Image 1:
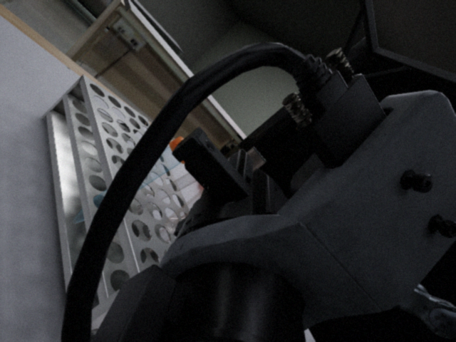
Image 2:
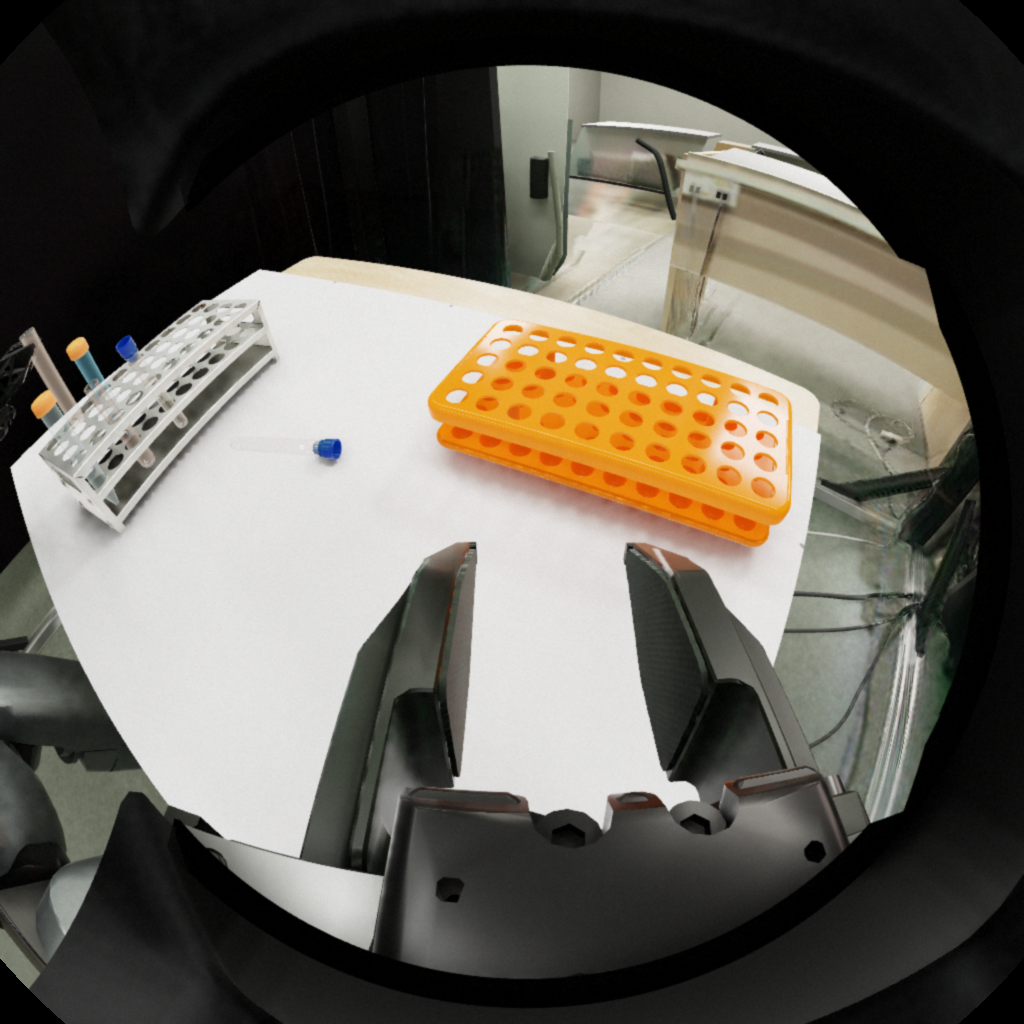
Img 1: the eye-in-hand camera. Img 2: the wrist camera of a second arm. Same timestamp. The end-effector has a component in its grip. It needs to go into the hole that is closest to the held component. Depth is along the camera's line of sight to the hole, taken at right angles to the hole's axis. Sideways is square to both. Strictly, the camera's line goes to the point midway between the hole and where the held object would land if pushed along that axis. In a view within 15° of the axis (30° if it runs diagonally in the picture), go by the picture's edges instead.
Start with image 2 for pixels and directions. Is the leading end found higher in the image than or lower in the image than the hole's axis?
Higher

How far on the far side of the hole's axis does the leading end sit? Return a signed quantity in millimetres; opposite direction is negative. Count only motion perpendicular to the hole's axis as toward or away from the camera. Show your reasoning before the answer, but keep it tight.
Image 2: leading end at [80, 424], hole at [78, 428]
Image 1: leading end at [167, 229], hole at [163, 233]
Let g be the gap along the axis, d the offset away from image 2's camera, and s the offset downward in image 2
s ≈ -3.8 mm
In image 2 it looks 0.9 mm out along the axis: 0.94 g + 0.35 d = 0.9
In image 1 it looks 4.9 mm out along the axis: 0.85 g - 0.4 d - 0.34 s = 4.9
Solving: g = 2.4 mm, d = -3.9 mm
Answer: -3.9
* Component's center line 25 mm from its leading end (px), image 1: [189, 212]
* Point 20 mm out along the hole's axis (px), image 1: [181, 220]
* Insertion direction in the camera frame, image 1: [-0.77, 0.60, 0.19]
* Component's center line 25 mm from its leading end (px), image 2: [67, 403]
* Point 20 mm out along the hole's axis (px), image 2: [66, 412]
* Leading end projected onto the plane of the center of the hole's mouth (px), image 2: [82, 426]
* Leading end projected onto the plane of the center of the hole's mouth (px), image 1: [165, 231]

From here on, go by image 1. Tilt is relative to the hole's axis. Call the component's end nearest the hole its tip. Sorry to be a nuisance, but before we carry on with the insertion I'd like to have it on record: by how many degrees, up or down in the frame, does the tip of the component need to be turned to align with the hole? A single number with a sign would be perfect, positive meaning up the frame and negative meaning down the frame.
+2°

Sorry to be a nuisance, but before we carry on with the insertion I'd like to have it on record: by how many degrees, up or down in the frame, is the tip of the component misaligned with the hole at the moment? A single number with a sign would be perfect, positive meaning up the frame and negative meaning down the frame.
-2°
